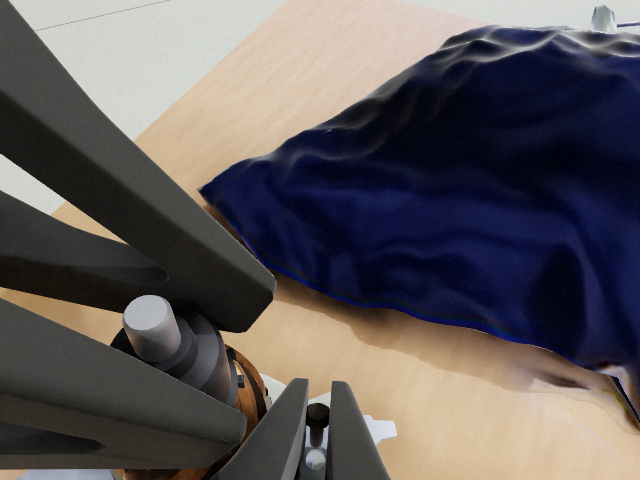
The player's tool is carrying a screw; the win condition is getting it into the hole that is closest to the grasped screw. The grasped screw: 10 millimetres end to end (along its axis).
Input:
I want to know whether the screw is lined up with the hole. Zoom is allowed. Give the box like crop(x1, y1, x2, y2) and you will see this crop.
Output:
crop(290, 380, 390, 480)
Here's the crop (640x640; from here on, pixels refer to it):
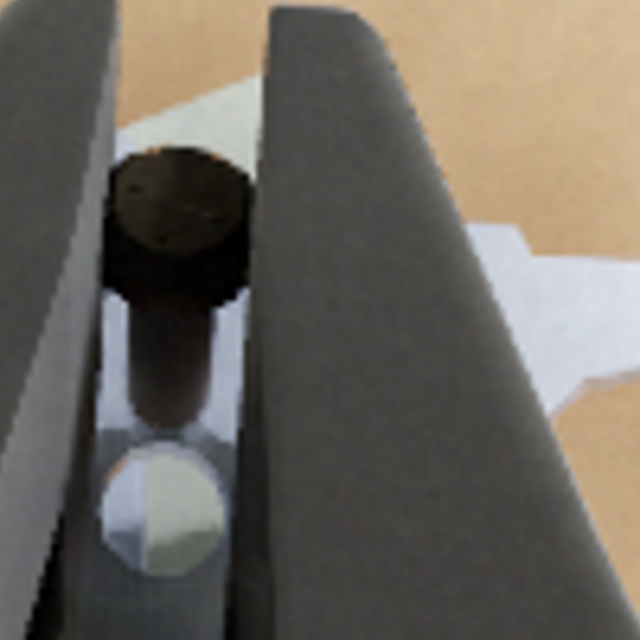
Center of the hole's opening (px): (162,507)
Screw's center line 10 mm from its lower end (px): (178,196)
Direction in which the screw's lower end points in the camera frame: [-0.04, 0.83, 0.56]
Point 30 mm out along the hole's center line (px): (193,127)
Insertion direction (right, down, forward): [-0.03, 0.65, 0.76]
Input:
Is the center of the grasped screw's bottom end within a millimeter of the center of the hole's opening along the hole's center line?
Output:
No
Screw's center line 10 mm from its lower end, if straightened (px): (176,281)
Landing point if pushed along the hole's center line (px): (163,448)
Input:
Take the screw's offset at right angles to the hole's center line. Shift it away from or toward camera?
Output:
Toward
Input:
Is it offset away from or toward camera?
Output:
Away
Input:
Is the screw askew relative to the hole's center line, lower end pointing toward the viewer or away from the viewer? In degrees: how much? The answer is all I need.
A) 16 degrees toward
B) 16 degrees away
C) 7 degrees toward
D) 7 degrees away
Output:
A
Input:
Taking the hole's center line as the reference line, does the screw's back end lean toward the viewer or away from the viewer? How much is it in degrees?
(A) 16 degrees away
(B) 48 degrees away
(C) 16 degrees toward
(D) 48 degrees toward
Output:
A
